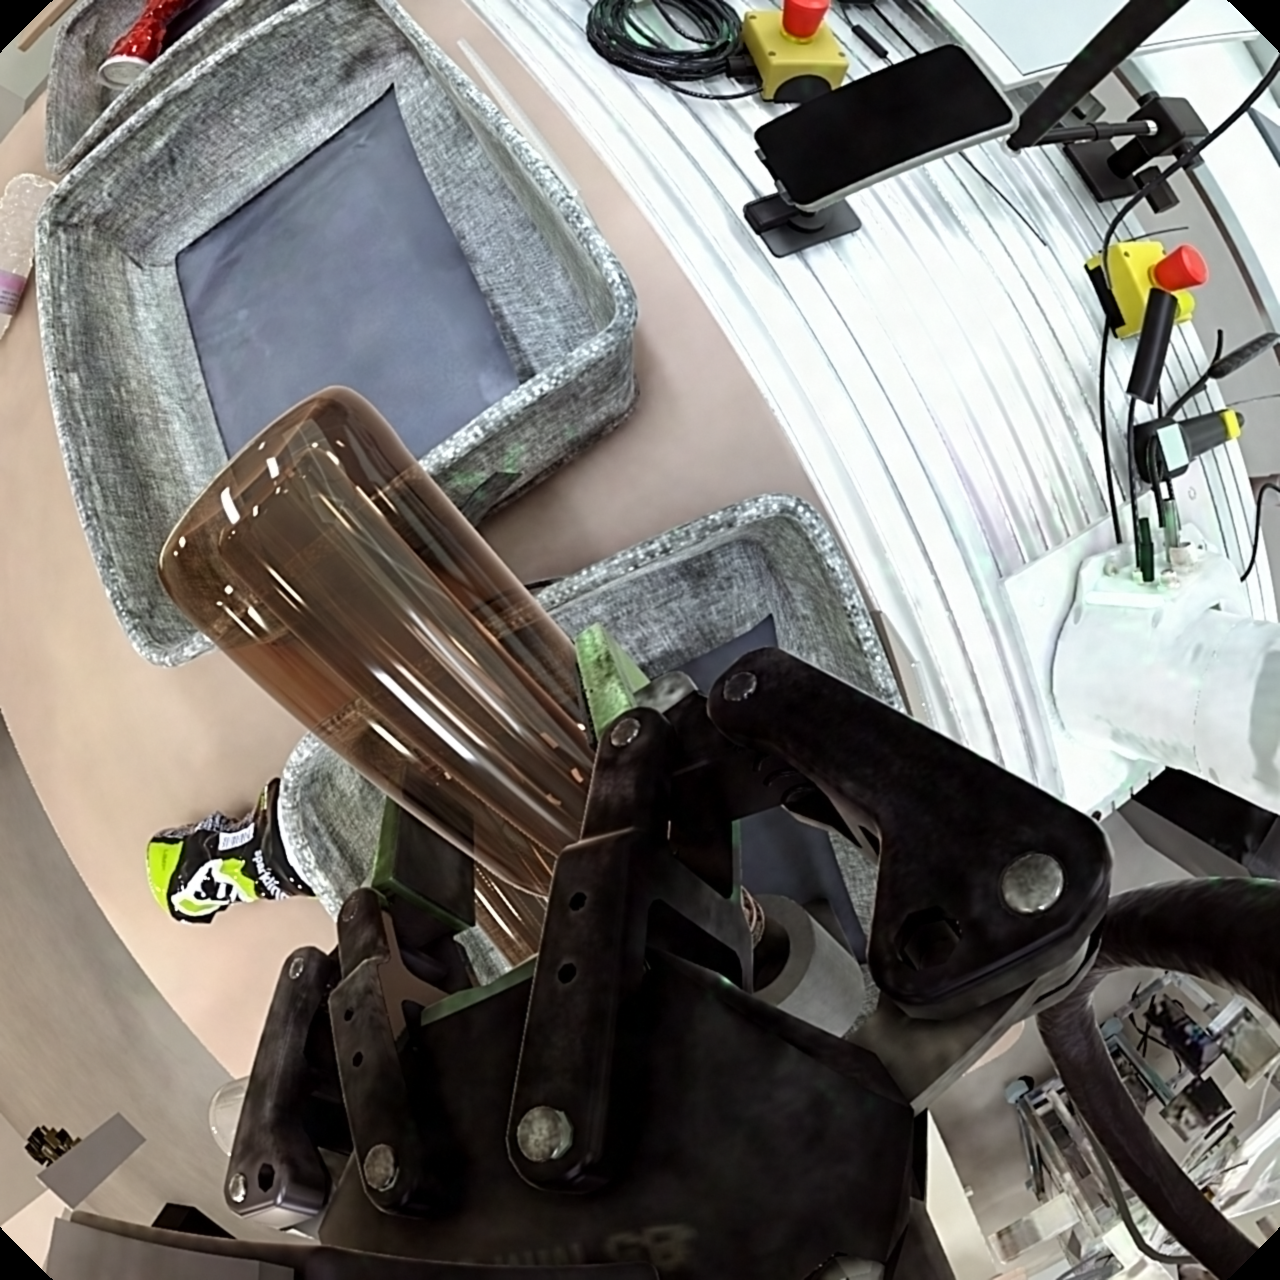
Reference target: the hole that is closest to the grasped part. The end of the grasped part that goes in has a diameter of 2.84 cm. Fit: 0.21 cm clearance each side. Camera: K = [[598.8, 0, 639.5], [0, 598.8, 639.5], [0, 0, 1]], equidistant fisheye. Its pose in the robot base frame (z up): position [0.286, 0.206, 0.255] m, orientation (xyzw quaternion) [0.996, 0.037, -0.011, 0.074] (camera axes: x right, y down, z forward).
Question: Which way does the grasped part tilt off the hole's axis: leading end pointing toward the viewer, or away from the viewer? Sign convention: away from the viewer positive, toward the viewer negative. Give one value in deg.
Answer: 6
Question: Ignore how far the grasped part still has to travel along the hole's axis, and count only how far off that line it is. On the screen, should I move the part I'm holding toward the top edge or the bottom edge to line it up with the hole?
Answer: bottom
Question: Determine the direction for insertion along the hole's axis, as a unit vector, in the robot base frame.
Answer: [0.62, -0.71, -0.33]
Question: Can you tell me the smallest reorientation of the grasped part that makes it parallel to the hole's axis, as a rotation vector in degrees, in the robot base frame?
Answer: [-4, -4, 1]
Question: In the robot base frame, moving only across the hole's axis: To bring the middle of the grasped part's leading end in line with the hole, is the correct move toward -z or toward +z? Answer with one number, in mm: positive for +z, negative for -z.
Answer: 1.4
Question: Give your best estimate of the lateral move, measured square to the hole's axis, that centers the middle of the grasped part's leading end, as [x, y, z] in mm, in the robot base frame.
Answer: [-1.9, -2.3, 1.4]
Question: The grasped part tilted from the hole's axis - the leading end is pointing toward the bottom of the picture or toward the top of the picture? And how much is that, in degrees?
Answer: up, 1°
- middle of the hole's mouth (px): (749, 954)
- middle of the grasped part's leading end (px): (732, 929)
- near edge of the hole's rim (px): (778, 976)
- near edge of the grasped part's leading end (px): (756, 947)
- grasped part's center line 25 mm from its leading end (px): (698, 903)
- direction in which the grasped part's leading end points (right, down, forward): [0.54, 0.67, 0.51]
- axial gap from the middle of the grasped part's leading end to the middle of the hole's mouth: 17.8 mm
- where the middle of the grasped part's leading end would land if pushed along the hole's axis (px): (755, 947)
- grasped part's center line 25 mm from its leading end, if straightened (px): (694, 899)
